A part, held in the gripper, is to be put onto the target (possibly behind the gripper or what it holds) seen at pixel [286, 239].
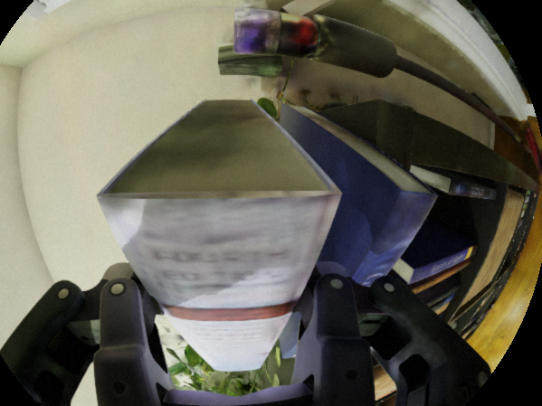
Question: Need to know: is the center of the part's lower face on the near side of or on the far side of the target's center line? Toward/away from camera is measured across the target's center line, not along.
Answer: Near side
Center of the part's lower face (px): (256, 239)
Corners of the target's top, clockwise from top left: (281, 99), (401, 193), (282, 358), (263, 247)
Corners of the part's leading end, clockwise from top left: (252, 92), (341, 198), (259, 368), (246, 244)
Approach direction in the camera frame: [1.00, -0.01, 0.10]
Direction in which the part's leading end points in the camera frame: [0.99, -0.02, 0.10]
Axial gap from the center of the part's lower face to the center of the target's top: 35.6 mm
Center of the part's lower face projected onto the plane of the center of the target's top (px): (293, 238)
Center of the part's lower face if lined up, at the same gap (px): (253, 240)
